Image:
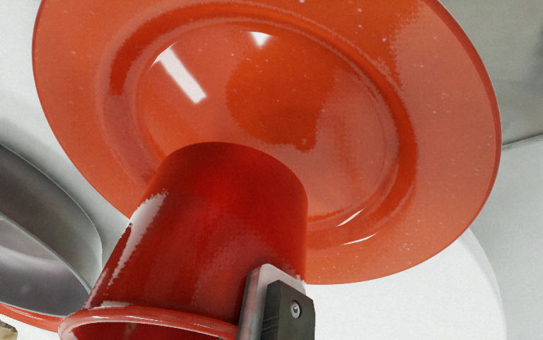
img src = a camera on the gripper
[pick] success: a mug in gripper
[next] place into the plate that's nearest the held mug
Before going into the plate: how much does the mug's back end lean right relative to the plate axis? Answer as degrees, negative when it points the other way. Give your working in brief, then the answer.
Leading end at [232, 195]
50 mm back along its center line: [208, 285]
If it were straight, that would be at [195, 283]
The difference has a component of 12.5 px right
At about 2.34 px/mm, that's 12.5 / 2.34 = 5.3 mm
Its back end leans asin(5.3 / 50) = 6° that way, so its leading end points left
Answer: 6
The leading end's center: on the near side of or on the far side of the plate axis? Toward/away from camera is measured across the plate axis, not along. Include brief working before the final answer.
Leading end at [232, 195], plate at [245, 175]
Gap along the axis ≈ 24.9 mm
Pushed straight in, it lands at [245, 162]
Its miss has a component of 12.2 px to the near side
Scale that way ≈ 1.12 px/mm
Offset = 12.2 / 1.12 = 10.9 mm
Answer: Near side
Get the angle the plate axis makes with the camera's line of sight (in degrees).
50
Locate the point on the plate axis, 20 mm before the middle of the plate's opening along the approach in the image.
[235, 201]
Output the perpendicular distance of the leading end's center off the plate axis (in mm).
11.2
